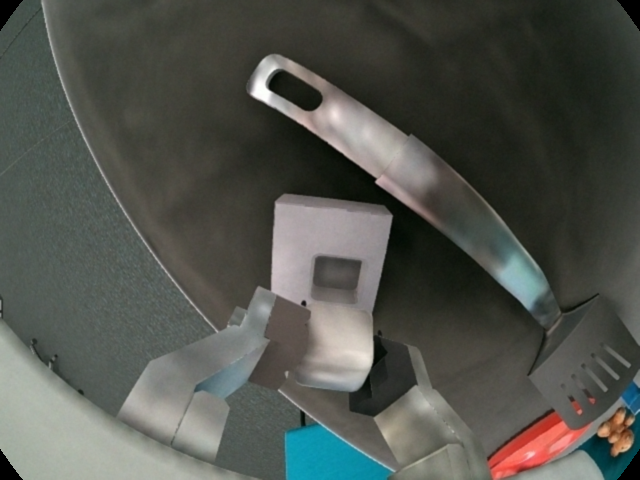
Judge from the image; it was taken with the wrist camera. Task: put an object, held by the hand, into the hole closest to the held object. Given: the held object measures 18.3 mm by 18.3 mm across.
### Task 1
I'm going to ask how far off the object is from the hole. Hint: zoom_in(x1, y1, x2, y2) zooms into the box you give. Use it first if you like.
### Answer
zoom_in(250, 210, 430, 390)
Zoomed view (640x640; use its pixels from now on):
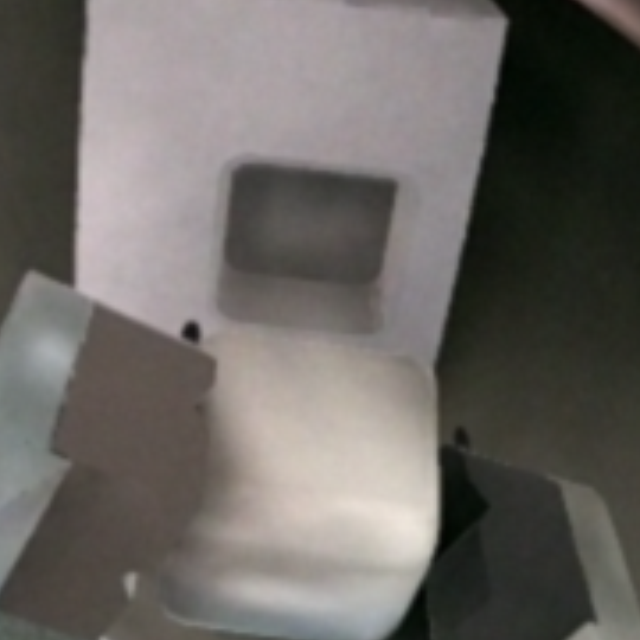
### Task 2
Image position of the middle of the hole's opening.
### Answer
(310, 253)
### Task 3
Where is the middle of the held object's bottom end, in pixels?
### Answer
(305, 398)
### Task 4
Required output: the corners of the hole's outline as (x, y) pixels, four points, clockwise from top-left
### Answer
(228, 159), (416, 180), (385, 338), (212, 318)
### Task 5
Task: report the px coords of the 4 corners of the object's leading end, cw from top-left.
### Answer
(199, 312), (436, 343), (394, 467), (192, 441)
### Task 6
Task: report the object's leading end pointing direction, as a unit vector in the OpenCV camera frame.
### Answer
[0.12, -0.55, 0.82]
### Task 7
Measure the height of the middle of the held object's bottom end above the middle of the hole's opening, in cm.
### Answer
2.54 cm
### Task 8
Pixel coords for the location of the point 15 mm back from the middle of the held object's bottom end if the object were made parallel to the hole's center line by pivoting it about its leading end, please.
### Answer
(303, 529)
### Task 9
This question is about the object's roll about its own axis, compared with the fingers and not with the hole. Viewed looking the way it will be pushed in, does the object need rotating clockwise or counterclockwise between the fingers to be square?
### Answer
clockwise
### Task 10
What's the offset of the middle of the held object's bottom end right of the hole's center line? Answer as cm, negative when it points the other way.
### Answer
-0.04
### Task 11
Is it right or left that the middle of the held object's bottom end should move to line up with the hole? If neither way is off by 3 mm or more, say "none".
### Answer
none
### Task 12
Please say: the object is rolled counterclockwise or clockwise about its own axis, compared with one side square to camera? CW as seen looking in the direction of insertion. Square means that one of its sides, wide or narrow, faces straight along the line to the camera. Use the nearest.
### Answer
clockwise
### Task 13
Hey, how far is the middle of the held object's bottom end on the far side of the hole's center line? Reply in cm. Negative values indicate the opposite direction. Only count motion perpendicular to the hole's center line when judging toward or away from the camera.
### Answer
-0.03
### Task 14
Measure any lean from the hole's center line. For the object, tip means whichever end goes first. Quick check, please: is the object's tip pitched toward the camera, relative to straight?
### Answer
Yes
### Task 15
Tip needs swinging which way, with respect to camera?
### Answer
Away from the camera.
